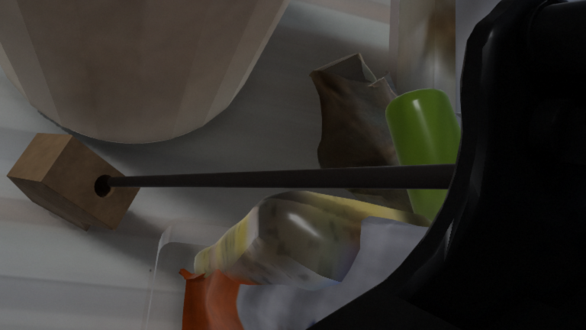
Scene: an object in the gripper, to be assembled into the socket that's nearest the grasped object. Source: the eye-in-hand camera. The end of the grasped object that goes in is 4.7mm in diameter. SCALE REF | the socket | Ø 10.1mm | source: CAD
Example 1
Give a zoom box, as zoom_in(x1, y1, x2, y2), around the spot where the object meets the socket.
zoom_in(60, 140, 160, 240)
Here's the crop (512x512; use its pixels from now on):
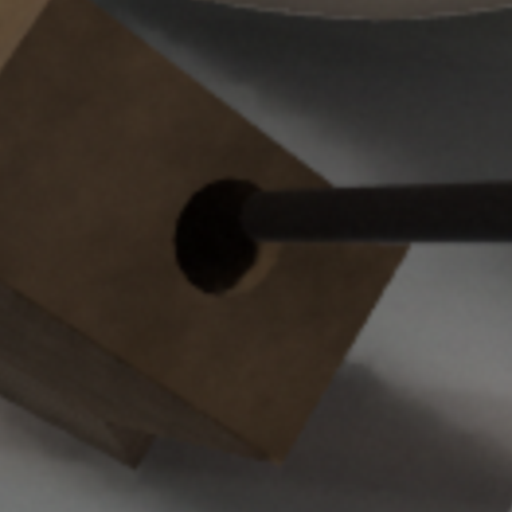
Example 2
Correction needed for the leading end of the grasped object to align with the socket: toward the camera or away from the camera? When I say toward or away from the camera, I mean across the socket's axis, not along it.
away
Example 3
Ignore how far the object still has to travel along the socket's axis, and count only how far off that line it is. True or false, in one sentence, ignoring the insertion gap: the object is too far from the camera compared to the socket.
False, it is not too far from the camera.
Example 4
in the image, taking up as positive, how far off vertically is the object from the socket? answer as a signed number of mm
+2.2 mm
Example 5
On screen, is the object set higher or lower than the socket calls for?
higher
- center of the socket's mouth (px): (228, 237)
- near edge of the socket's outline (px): (174, 229)
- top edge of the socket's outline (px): (239, 178)
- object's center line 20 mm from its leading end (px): (408, 214)
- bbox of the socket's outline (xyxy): [173, 177, 282, 297]
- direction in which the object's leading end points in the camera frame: [-0.80, 0.03, 0.60]
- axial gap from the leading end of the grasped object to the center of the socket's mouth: 8.3 mm
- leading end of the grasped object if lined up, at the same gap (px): (283, 246)
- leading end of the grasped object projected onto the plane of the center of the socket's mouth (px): (205, 208)
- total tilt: 5 degrees
